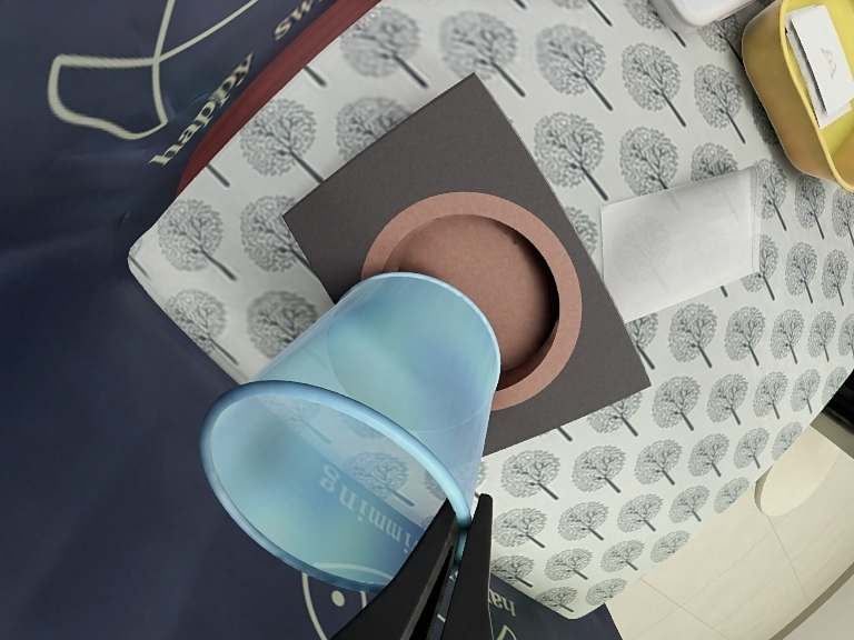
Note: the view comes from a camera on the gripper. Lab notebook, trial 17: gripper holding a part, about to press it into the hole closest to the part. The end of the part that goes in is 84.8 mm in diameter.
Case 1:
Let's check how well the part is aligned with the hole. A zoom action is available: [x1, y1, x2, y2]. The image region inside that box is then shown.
[260, 110, 690, 540]
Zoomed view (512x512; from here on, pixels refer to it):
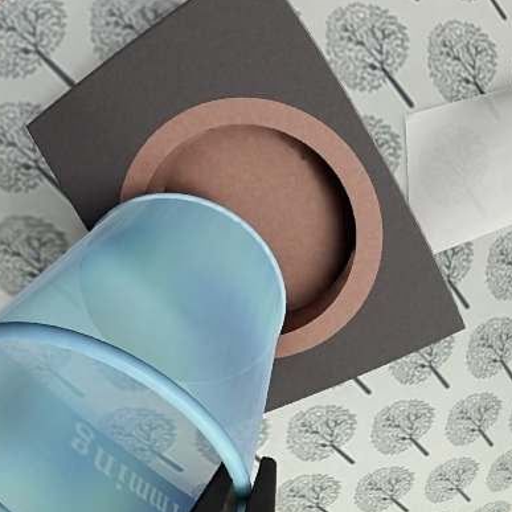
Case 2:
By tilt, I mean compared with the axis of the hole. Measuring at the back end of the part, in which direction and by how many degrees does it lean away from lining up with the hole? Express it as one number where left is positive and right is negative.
-3°
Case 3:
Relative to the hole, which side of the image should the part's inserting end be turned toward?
Right
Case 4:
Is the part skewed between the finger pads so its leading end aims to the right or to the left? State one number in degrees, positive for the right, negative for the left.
-3
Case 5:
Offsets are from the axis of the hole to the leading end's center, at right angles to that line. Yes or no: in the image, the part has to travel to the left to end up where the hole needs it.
No
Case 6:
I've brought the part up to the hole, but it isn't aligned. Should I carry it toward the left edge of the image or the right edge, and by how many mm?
The right edge, 23.1 mm
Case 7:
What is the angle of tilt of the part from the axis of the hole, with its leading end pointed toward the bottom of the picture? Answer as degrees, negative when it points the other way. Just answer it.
-7
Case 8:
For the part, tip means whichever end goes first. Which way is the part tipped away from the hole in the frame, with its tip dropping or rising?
rising
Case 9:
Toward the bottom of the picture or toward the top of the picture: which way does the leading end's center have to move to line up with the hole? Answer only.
Up
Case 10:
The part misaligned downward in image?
Yes
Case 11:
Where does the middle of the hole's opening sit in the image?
(243, 236)
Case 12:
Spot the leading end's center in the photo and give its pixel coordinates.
(178, 294)
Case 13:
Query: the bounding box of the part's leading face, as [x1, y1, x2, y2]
[80, 191, 286, 380]
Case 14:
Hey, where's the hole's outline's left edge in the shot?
(139, 228)
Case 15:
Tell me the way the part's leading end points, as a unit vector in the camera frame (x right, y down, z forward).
[0.24, -0.40, 0.88]
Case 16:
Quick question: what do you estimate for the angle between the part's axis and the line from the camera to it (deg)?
33
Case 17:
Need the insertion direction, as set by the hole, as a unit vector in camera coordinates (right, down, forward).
[0.29, -0.29, 0.91]
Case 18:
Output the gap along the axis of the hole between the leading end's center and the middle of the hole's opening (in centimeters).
1.13
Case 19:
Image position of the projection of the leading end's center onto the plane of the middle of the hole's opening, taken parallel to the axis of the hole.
(187, 284)
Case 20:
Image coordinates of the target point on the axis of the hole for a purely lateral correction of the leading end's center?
(236, 245)
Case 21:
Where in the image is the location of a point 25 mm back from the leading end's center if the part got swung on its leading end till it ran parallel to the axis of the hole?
(155, 320)
